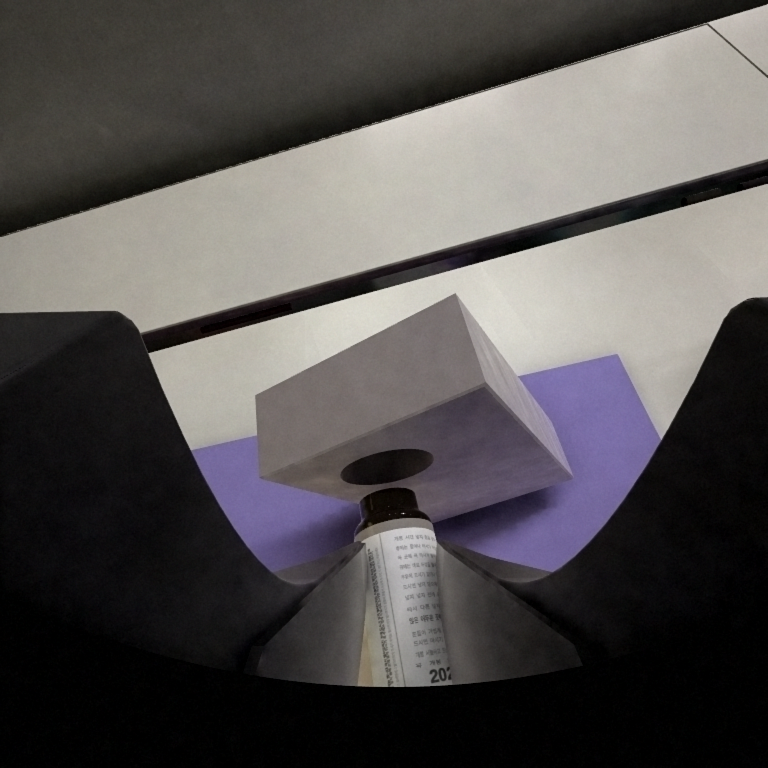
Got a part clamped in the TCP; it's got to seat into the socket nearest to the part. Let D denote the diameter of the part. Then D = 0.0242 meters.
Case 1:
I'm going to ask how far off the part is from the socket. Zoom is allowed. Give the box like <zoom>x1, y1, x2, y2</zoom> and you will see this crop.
<zoom>210, 340, 580, 710</zoom>
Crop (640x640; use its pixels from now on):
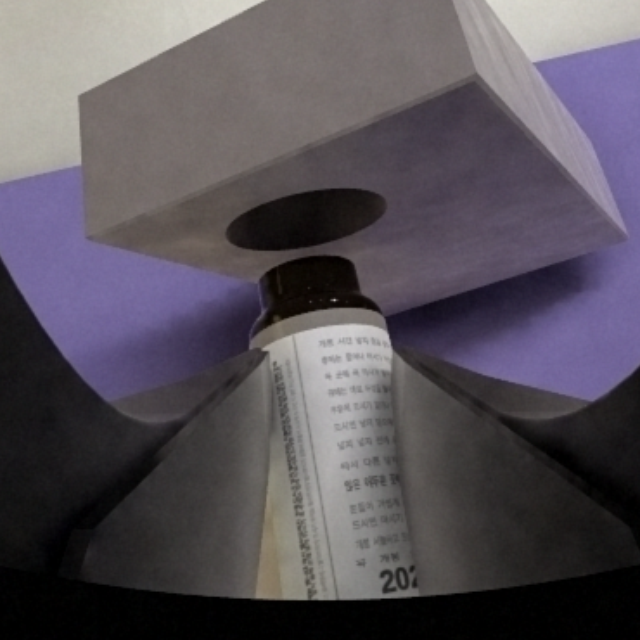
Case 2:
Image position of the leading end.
[306, 277]
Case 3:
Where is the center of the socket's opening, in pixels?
[307, 221]
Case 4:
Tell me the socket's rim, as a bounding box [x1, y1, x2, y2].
[225, 188, 387, 250]
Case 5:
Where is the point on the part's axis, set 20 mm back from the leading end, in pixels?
[327, 388]
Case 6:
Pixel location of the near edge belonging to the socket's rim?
[301, 192]
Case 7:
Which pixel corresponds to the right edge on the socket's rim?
[387, 206]
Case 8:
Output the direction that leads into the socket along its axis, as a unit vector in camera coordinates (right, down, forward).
[-0.18, -0.85, 0.49]
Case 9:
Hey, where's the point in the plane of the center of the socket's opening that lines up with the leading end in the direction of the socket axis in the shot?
[300, 243]
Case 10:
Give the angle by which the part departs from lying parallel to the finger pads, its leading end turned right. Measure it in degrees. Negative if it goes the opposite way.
-9.7
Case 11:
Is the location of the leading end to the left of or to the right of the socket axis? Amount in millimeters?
1.9 mm left
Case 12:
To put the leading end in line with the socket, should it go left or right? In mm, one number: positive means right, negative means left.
1.9
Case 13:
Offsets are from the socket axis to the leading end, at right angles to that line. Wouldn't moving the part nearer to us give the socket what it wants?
Yes
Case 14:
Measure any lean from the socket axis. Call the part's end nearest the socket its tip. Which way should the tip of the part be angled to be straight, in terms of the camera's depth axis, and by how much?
Toward the camera, 7.4°
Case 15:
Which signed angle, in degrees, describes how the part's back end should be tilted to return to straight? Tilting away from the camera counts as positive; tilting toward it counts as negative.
+7.4°
